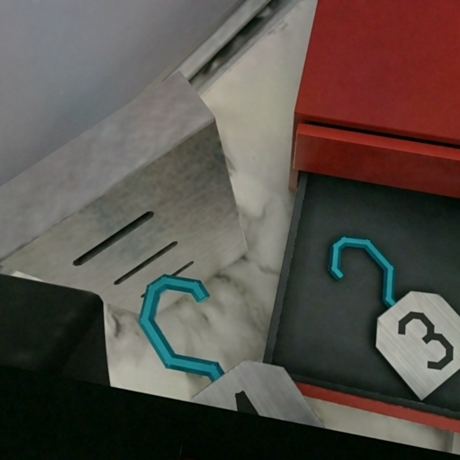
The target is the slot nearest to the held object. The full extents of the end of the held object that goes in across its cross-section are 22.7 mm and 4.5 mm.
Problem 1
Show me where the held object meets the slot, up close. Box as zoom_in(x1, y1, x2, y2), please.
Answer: zoom_in(60, 200, 310, 450)
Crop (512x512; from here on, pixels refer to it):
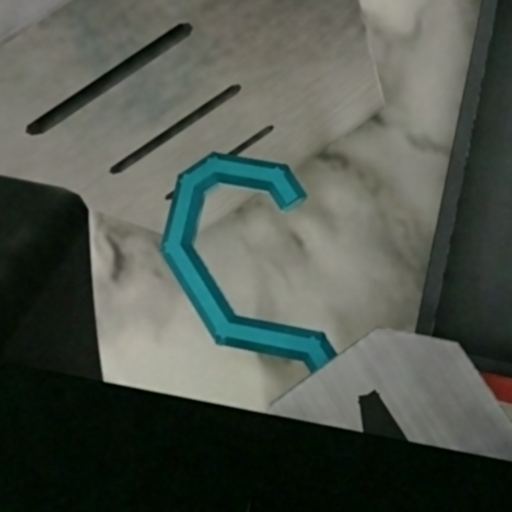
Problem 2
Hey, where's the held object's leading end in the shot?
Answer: [196, 164]
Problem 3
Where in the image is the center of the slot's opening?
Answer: [175, 129]
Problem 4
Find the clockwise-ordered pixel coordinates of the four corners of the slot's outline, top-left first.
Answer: [105, 170], [237, 81], [243, 89], [116, 176]
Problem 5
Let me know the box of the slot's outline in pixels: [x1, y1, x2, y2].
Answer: [105, 81, 243, 176]
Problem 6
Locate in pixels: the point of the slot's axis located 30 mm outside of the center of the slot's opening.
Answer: [283, 296]
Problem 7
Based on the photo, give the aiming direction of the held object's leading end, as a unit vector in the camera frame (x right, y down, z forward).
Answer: [-0.56, -0.77, 0.30]
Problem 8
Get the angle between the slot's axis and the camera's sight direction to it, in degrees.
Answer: 72.8°
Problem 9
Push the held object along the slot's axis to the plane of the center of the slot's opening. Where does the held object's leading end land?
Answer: [176, 132]
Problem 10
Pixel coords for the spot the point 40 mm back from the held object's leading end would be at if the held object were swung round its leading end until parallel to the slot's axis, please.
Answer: [344, 394]
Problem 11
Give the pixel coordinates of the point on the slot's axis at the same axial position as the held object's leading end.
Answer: [196, 160]
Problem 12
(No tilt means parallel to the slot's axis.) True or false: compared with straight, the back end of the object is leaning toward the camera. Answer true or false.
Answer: true
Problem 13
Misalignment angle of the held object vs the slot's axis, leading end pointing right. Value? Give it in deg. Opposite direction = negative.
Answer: +0.1
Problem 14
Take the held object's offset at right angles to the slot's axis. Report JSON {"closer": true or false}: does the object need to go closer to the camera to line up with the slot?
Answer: {"closer": true}
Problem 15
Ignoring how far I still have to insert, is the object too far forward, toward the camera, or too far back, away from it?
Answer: It's too far back.
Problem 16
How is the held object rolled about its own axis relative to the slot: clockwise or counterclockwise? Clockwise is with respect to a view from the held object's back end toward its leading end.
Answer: clockwise
